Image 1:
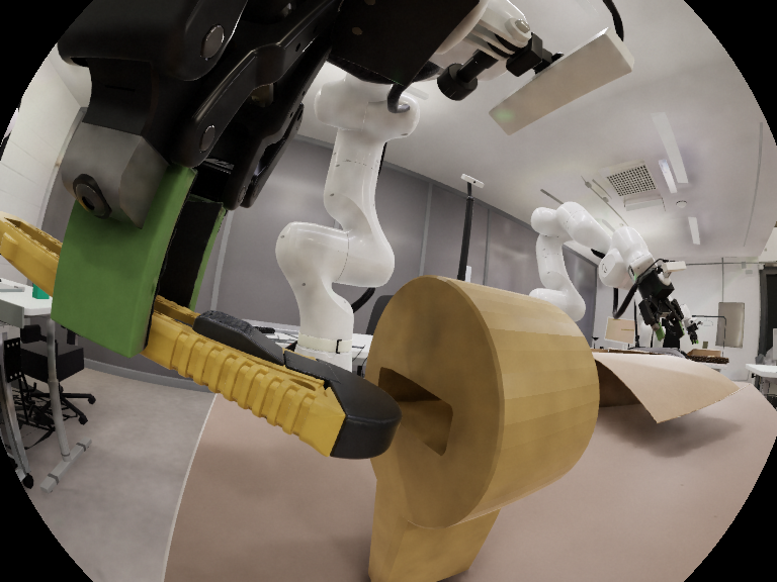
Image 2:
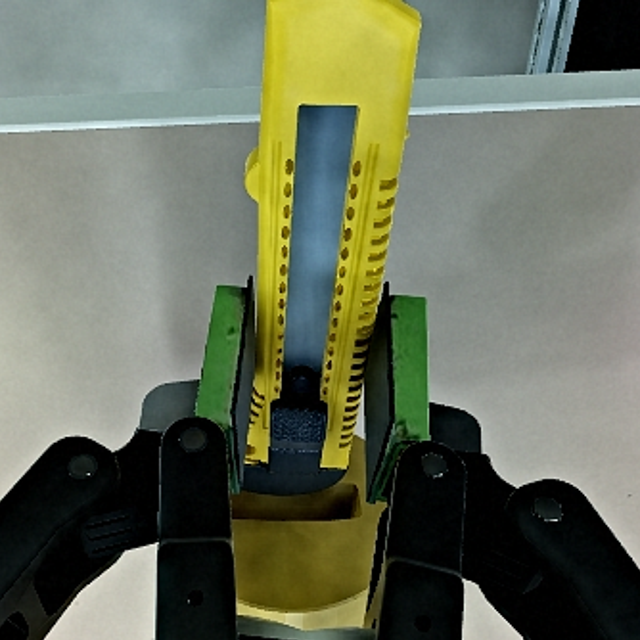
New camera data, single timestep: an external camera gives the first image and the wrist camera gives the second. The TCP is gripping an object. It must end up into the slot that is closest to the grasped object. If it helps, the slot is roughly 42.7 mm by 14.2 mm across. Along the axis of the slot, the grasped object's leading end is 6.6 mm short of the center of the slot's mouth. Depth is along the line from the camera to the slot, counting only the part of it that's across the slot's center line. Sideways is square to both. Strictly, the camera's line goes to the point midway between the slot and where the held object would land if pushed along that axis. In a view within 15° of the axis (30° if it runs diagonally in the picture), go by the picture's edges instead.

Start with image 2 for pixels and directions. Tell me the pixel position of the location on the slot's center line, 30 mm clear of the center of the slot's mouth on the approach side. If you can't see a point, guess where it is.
(290, 430)
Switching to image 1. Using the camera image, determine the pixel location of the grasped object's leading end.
(388, 414)
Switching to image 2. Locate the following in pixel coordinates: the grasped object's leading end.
(275, 482)
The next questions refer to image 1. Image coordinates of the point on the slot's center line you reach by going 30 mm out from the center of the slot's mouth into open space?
(297, 400)
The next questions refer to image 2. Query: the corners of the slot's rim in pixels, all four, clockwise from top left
(216, 483), (357, 482), (362, 520), (215, 521)
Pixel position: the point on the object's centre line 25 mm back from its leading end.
(276, 439)
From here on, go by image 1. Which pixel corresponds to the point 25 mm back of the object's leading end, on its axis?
(296, 389)
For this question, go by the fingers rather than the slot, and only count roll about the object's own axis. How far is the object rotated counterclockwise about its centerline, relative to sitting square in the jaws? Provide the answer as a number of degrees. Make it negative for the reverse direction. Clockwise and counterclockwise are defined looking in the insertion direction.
2
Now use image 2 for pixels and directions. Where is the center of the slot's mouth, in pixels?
(287, 501)
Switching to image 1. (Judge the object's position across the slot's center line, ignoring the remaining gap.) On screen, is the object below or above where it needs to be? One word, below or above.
below
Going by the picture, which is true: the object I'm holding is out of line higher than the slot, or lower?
lower
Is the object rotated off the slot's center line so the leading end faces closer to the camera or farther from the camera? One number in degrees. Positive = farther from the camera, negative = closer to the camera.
5
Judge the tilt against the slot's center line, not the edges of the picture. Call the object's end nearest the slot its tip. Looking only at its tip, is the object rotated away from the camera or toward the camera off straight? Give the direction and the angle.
Away from the camera, 5°
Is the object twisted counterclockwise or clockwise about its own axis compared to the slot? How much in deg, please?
4° clockwise
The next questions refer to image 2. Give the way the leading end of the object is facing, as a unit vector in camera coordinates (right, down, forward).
[0.03, 0.60, 0.80]
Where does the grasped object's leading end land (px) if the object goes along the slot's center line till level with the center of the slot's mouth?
(275, 497)
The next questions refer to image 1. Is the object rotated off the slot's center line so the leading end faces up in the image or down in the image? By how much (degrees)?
13° down
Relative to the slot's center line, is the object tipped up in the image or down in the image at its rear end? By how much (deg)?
13° up
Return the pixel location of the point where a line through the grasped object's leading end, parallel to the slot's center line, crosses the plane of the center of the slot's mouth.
(411, 413)
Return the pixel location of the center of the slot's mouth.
(405, 403)
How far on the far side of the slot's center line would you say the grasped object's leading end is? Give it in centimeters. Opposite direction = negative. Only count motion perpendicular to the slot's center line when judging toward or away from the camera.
-0.28
